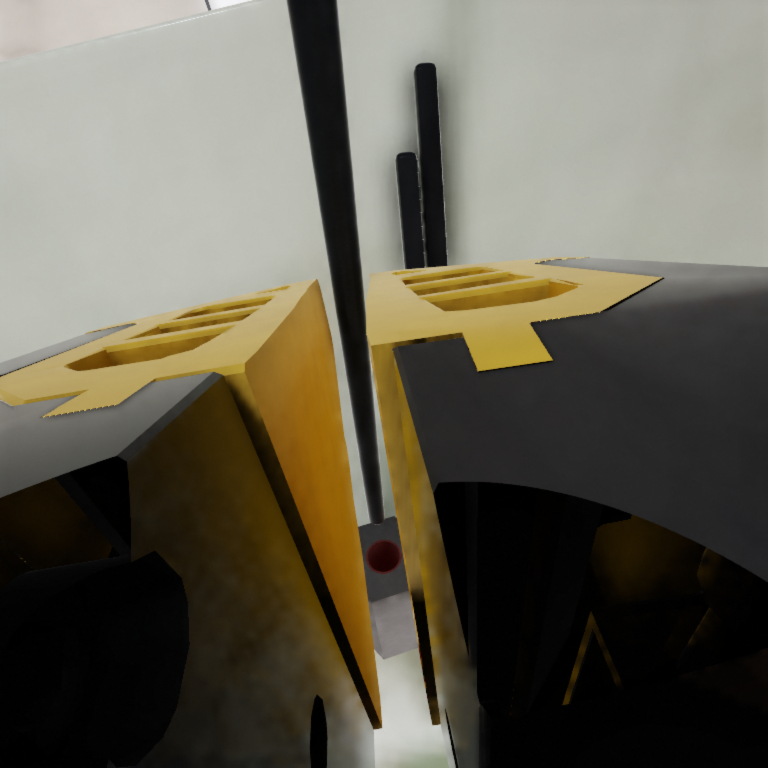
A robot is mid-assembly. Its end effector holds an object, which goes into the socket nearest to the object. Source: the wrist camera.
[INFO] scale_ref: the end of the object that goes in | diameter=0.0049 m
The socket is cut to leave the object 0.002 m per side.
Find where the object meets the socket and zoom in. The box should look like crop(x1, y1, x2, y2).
crop(300, 440, 460, 600)
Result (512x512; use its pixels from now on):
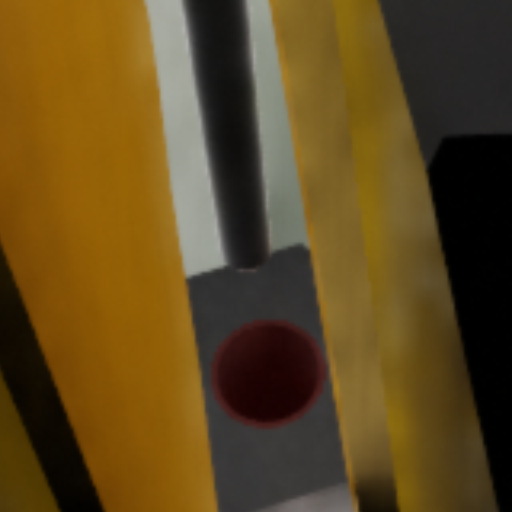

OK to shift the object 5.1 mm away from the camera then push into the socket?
No. That move goes the wrong way. Swing the object's rear end 5 degrees toward the camera, pivoting on its leading end. Shift the object 5.1 mm toward the camera. Then slide it straight in.
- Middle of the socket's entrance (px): [267, 372]
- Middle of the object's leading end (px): [246, 257]
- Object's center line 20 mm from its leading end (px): [226, 96]
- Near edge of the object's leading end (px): [250, 279]
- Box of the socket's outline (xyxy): [216, 324, 319, 422]
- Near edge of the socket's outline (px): [275, 421]
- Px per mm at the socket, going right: 11.6
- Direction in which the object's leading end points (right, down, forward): [0.07, 0.79, 0.61]
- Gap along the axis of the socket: 10.2 mm
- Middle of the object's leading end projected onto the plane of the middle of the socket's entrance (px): [256, 319]
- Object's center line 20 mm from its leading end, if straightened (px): [224, 114]
